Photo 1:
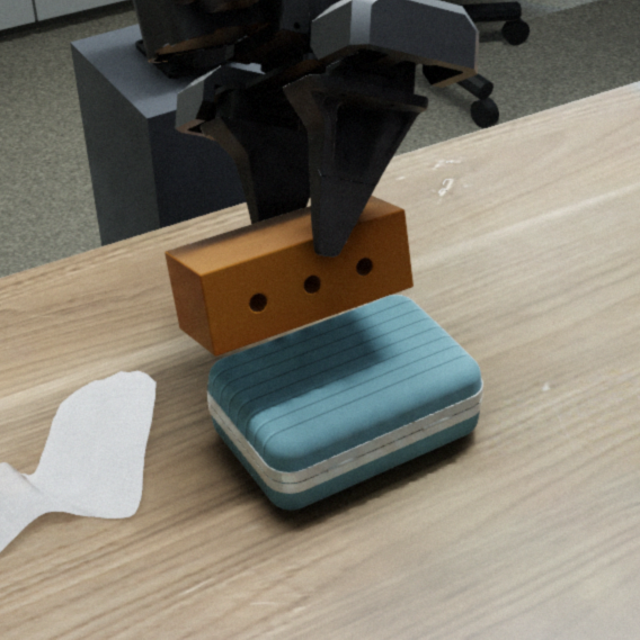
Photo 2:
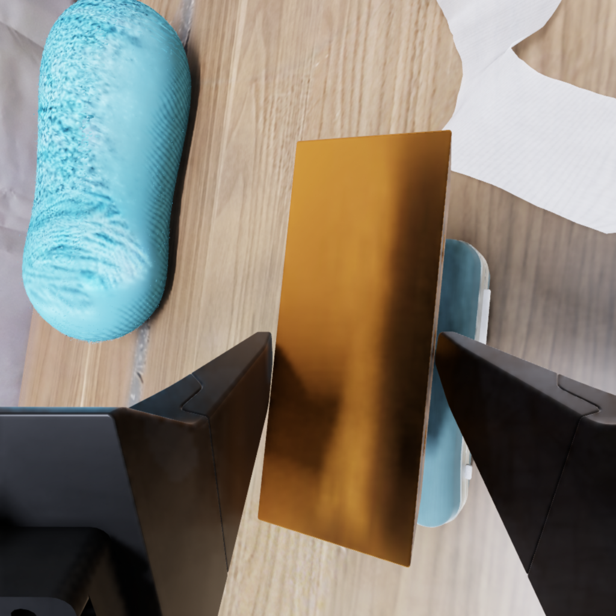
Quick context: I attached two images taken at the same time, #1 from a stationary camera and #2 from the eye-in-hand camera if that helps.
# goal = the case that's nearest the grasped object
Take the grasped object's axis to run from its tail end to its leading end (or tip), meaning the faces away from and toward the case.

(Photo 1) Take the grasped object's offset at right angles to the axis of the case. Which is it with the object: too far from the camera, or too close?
Too far from the camera, 7.3 mm.
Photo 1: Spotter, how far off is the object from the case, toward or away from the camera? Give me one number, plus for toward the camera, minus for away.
-7.3 mm
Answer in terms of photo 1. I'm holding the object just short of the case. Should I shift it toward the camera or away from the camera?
I should shift it toward the camera.
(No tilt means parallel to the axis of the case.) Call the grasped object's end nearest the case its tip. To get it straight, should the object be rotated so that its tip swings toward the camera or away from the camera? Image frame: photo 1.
Away from the camera
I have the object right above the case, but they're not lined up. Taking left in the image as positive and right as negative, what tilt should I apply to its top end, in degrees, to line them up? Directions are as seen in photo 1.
-6°
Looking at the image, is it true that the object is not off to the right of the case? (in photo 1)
Yes
